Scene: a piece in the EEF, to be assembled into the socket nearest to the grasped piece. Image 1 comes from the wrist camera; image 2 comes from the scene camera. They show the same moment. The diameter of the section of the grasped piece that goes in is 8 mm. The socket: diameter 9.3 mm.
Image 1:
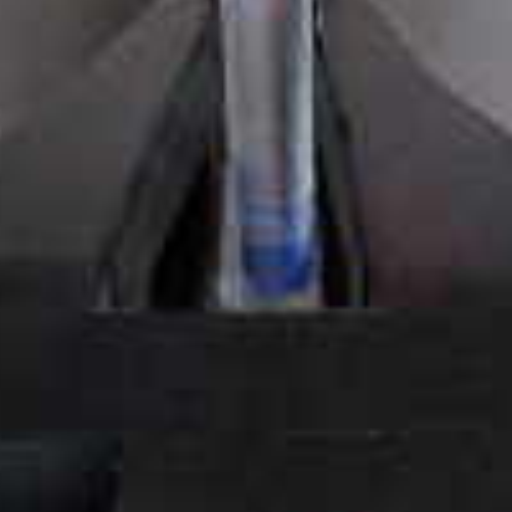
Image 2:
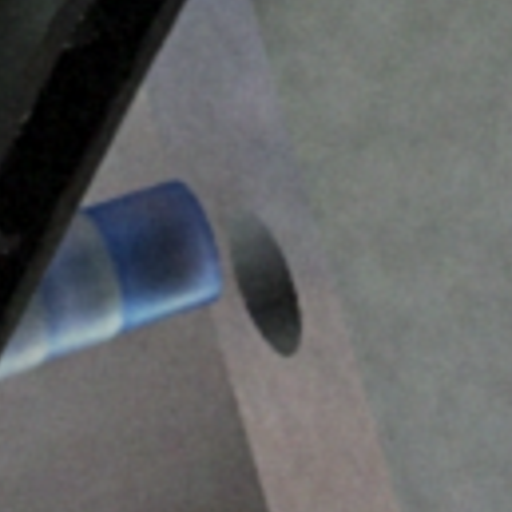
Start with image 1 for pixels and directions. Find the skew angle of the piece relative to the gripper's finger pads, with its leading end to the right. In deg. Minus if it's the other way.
0

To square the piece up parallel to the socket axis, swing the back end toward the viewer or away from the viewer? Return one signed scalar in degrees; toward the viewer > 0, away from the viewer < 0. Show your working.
If it were straight, the piece would be seen about 55° from end-on
It's seen about 53° from end-on
Its back end leans 55 - 53 = 2° toward the viewer, so its leading end points away from the viewer
=> -2

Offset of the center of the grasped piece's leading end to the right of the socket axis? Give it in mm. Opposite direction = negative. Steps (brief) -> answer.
Leading end at [277, 278], socket at [261, 285]
Gap along the axis ≈ 3.1 mm
Pushed straight in, it lands at [278, 302]
Its miss has a component of 16.3 px to the right
Scale that way ≈ 9.48 px/mm
Offset = 16.3 / 9.48 = 1.7 mm
=> 1.7

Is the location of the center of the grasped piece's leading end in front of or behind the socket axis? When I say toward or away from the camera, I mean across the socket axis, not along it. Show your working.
Image 1: leading end at [277, 278], socket at [261, 285]
Image 2: leading end at [199, 239], socket at [264, 281]
Let g be the gap along the axis, d the offset away from image 1's camera, and s the offset to the right in image 1
s ≈ 1.7 mm
In image 1 it looks 0.7 mm out along the axis: 0.82 g + 0.58 d = 0.7
In image 2 it looks -3.6 mm across the axis (down is positive): 0.8 d - 0.6 s = -3.6
Solving: g = 3.1 mm, d = -3.2 mm
=> In front

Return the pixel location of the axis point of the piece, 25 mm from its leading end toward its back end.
[269, 71]

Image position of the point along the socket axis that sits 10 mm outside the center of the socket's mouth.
[257, 206]

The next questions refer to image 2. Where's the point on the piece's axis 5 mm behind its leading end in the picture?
[122, 263]

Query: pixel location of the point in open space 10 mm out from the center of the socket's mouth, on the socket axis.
[110, 336]

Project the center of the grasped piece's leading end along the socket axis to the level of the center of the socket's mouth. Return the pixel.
[246, 222]
